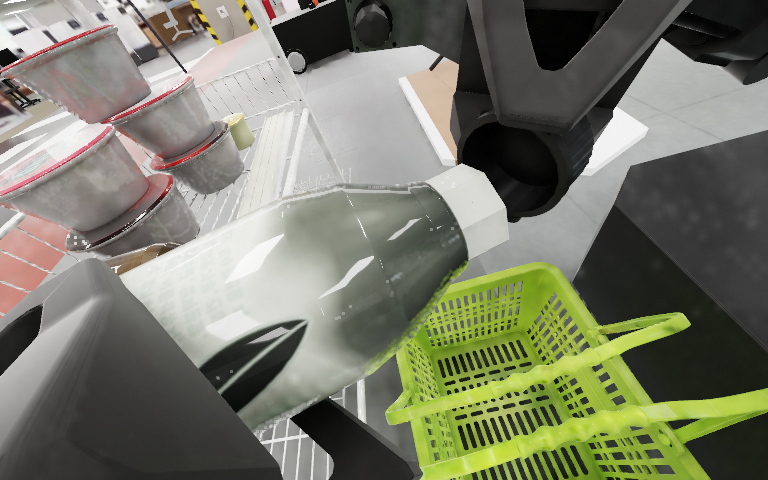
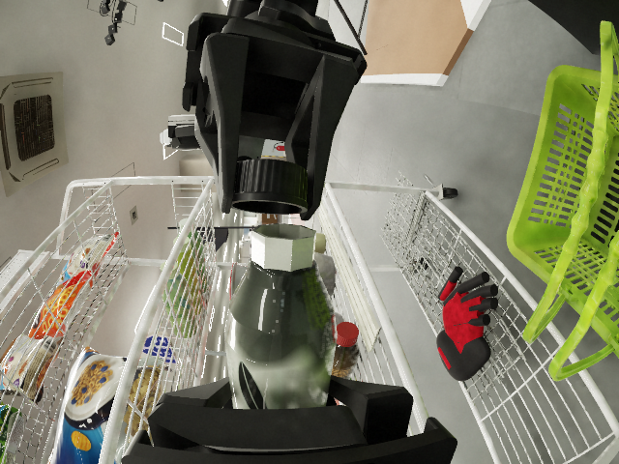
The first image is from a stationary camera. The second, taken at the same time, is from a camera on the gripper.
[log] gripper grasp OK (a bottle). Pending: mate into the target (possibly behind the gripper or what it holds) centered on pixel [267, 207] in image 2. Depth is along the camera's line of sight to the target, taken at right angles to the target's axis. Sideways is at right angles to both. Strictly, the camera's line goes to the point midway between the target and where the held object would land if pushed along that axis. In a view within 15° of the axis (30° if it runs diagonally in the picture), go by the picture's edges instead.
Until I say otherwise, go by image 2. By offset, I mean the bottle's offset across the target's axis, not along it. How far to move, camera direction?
2.2 mm toward the camera.
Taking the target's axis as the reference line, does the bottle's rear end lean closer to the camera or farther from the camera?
farther
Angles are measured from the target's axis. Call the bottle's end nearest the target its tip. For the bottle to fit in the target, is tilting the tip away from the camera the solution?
Yes
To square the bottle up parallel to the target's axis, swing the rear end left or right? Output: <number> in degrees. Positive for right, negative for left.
0
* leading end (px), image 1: (479, 205)
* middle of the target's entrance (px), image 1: (504, 170)
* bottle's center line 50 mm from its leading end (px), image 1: (327, 283)
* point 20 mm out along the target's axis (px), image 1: (459, 213)
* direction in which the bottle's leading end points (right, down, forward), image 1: [0.89, -0.45, 0.06]
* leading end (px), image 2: (285, 230)
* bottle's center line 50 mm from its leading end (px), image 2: (280, 332)
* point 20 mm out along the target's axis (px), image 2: (264, 257)
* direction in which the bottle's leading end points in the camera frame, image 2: [0.07, -0.97, -0.25]
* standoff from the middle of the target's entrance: 8.5 mm
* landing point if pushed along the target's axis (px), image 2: (286, 209)
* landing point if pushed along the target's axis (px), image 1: (496, 189)
